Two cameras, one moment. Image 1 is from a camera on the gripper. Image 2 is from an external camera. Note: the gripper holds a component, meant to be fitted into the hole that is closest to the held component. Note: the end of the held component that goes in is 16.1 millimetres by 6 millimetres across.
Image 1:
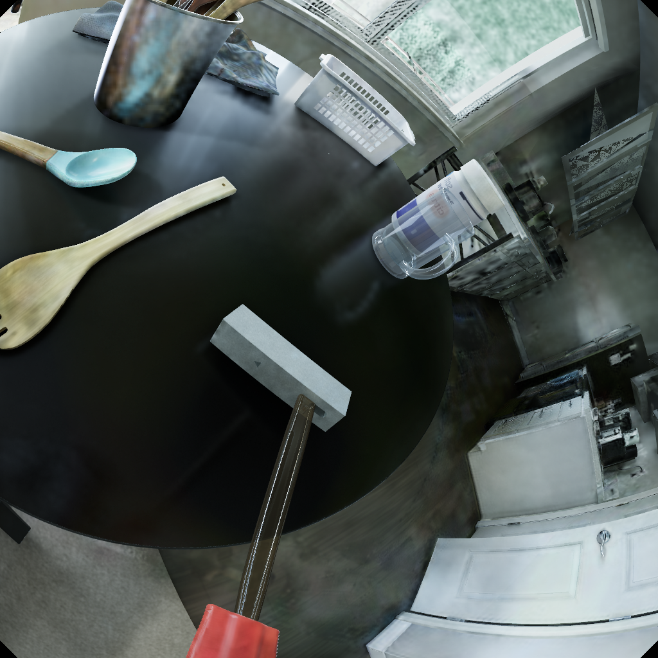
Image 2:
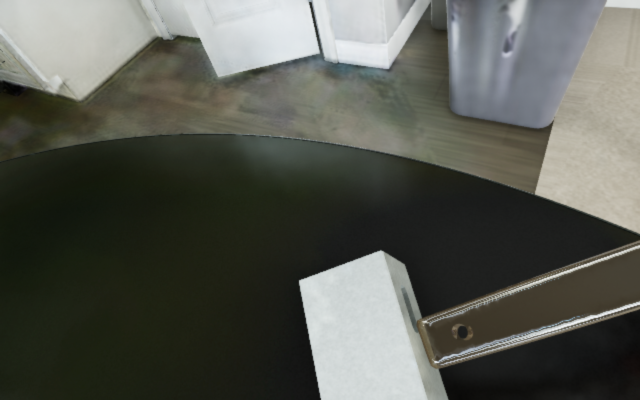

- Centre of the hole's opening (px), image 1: [317, 410]
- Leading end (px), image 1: [306, 399]
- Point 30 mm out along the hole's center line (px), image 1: [307, 434]
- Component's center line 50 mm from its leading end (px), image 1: [295, 440]
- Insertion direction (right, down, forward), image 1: [0.21, -0.40, 0.89]
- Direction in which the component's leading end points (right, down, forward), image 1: [0.09, -0.34, 0.94]
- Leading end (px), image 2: [424, 344]
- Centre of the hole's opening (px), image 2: [409, 308]
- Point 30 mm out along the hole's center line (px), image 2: [495, 282]
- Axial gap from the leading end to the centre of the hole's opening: 1.9 mm
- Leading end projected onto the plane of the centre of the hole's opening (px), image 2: [418, 346]
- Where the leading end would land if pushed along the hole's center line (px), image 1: [307, 398]
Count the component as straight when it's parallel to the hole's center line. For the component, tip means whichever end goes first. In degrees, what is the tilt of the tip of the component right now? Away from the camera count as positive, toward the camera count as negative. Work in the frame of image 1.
+6°
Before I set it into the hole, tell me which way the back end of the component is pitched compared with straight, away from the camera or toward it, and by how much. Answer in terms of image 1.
Toward the camera by 6°
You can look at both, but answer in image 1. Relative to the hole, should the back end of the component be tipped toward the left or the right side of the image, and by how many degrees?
Toward the left side, 5 degrees
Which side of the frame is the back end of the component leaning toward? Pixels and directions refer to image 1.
Right
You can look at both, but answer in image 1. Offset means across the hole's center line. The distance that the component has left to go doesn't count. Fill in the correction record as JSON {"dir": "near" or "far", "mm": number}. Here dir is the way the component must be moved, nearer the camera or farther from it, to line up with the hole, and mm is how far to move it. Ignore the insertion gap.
{"dir": "far", "mm": 7.5}
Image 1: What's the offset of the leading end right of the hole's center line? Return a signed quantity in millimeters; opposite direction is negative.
-11.0
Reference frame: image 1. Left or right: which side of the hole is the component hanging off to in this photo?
left
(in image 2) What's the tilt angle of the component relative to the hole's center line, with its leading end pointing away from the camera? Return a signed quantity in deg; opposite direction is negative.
7
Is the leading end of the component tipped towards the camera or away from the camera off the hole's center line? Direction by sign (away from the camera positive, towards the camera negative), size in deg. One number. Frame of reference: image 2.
7
